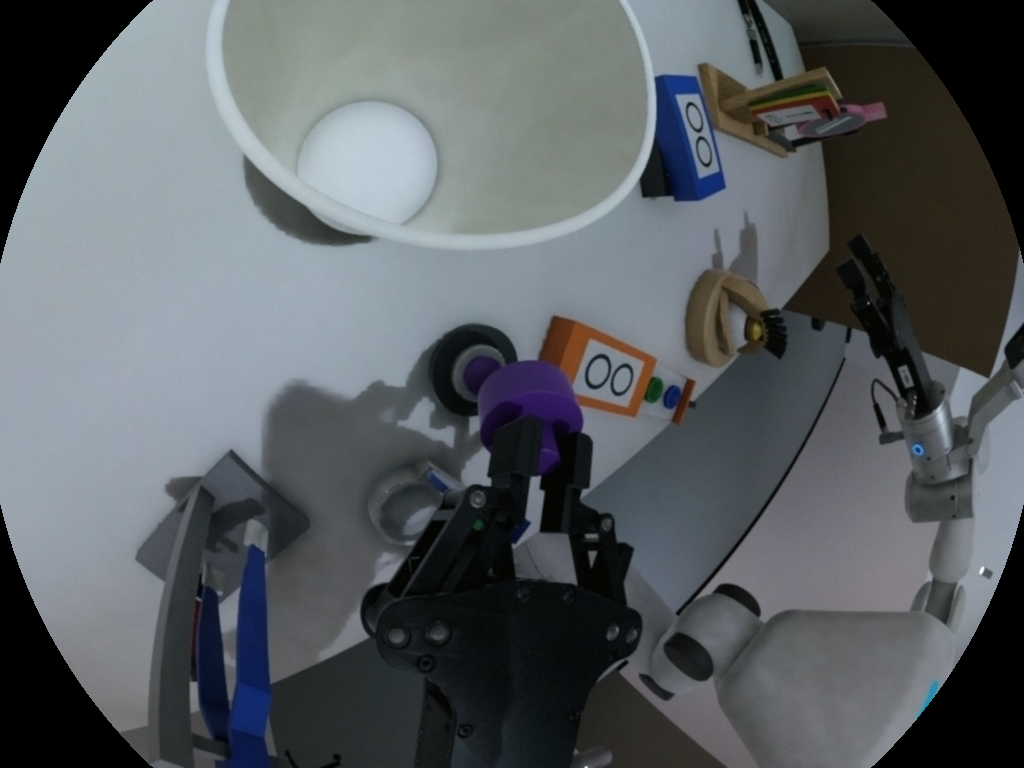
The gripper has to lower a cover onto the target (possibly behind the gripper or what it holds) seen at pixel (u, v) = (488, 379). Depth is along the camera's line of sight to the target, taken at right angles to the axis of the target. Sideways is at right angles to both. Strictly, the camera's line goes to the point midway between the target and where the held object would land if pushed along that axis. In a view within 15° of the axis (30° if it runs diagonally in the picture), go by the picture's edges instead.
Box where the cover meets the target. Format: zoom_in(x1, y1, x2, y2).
zoom_in(470, 290, 670, 490)
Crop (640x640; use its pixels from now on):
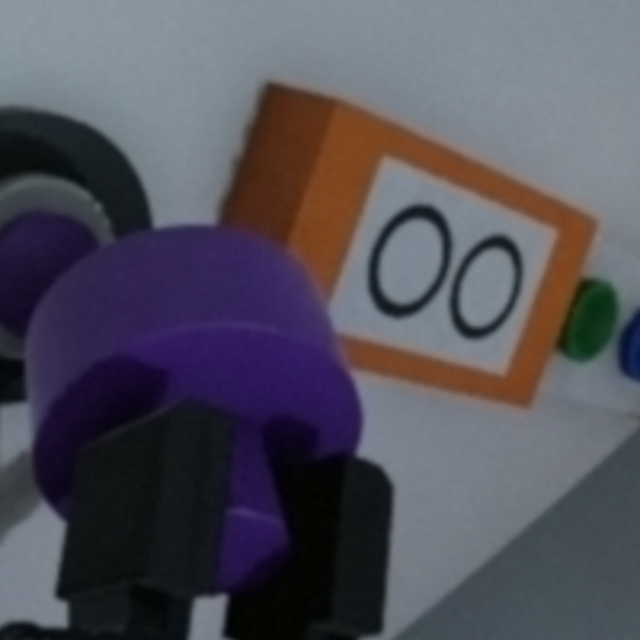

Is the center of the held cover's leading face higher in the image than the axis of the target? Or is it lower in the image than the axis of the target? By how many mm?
Higher, 1.2 mm

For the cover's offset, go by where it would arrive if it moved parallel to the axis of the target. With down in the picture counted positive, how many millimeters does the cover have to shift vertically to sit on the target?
1.2 mm

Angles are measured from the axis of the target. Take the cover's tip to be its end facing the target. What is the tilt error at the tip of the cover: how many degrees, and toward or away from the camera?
7° away from the camera

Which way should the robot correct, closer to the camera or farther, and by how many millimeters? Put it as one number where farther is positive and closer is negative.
+2.0 mm

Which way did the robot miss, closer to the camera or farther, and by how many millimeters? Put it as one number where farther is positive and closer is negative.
-2.0 mm

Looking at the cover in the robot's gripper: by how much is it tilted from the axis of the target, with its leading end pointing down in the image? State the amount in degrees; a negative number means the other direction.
-30

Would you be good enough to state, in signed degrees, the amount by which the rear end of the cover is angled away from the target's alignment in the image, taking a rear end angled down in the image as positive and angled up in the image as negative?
+30°
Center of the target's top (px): x=60, y=286
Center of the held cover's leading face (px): x=178, y=348
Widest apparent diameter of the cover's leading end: 305 px
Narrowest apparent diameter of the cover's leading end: 226 px
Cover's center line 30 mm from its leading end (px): x=217, y=535
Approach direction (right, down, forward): [-0.51, -0.30, 0.80]
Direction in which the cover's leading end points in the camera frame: [-0.11, -0.63, 0.77]
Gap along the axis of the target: 33.3 mm
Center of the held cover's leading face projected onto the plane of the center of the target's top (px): x=54, y=273
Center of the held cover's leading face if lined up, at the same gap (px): x=183, y=362
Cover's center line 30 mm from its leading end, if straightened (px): x=334, y=441
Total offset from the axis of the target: 2.3 mm
